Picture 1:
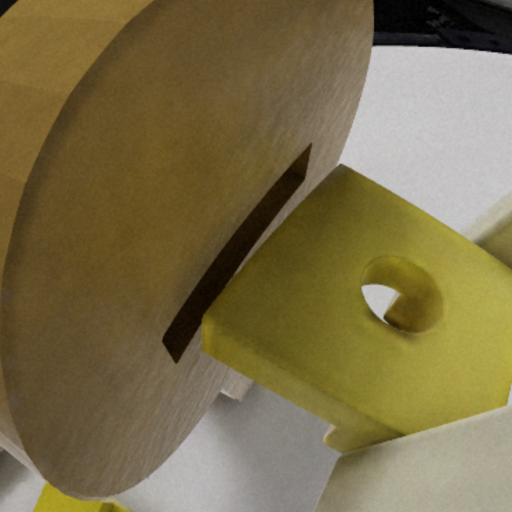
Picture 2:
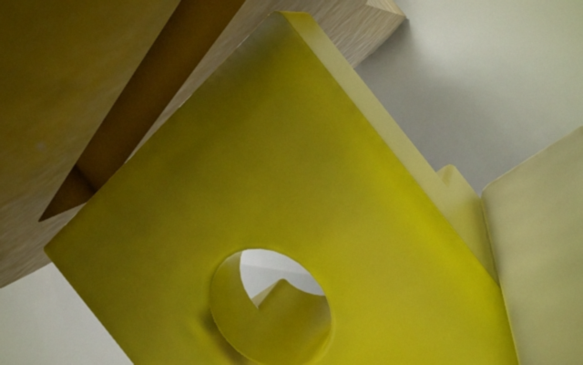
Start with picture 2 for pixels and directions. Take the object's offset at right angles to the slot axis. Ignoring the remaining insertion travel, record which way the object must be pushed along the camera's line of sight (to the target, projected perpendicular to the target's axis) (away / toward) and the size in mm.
Away, 3 mm
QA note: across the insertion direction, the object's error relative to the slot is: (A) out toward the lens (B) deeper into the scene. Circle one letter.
A
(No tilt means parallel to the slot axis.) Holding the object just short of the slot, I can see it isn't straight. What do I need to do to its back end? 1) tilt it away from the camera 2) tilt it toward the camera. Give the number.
2
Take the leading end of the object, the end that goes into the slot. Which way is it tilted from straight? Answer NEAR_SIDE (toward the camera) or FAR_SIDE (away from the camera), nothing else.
NEAR_SIDE
